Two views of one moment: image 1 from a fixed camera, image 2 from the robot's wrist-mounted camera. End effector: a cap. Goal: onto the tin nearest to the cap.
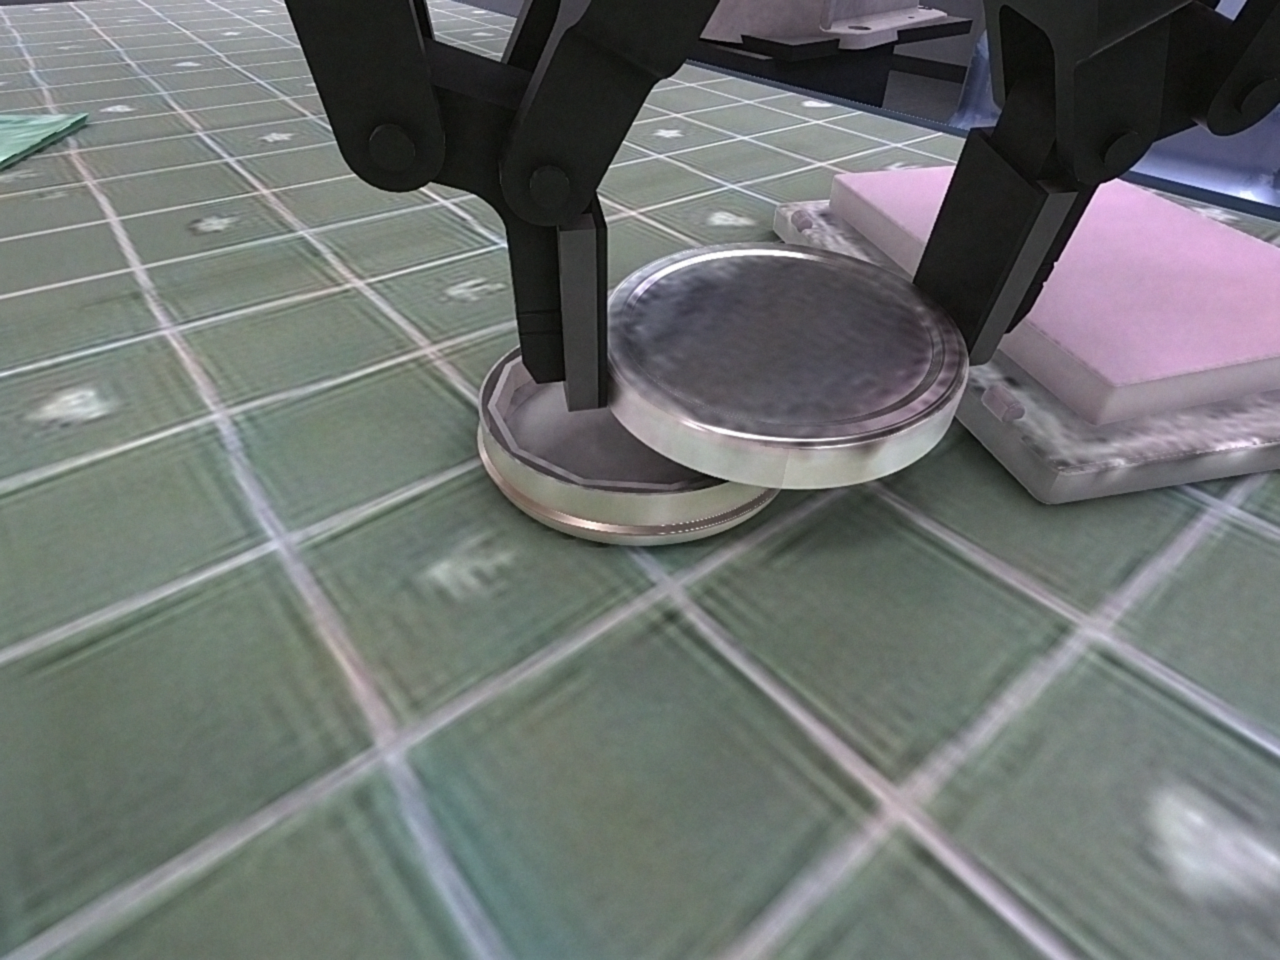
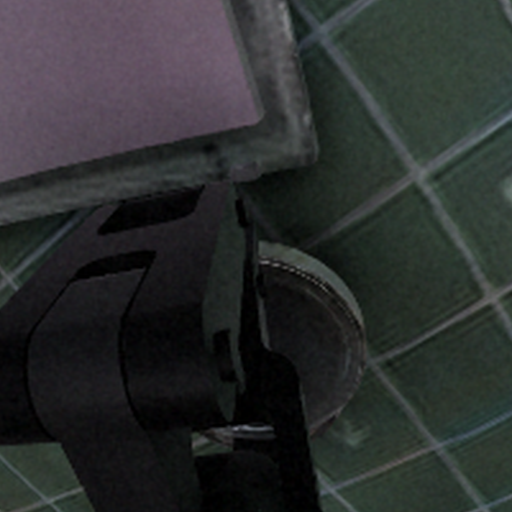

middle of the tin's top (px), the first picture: x=640, y=390
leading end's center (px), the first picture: x=772, y=365
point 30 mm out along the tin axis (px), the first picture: x=642, y=244
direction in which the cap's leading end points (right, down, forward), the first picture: [-0.01, 0.72, 0.70]
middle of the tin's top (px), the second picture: x=249, y=387
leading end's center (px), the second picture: x=253, y=341
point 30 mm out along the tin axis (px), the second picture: x=231, y=450
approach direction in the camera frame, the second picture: [0.15, -0.40, 0.91]
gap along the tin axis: 7.9 mm
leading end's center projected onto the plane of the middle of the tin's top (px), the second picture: x=257, y=327
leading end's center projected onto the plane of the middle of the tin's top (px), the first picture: x=766, y=400
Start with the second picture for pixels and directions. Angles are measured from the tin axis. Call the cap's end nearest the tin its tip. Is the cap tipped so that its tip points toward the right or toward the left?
Its tip points toward the left.
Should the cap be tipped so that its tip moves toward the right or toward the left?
Its tip should move toward the right.
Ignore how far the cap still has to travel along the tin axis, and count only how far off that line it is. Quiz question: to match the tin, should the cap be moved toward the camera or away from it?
Away from it
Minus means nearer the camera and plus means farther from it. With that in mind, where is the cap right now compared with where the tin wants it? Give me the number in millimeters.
-24.8 mm
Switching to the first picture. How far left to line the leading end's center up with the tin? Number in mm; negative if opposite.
+25.0
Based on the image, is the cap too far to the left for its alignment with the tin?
No
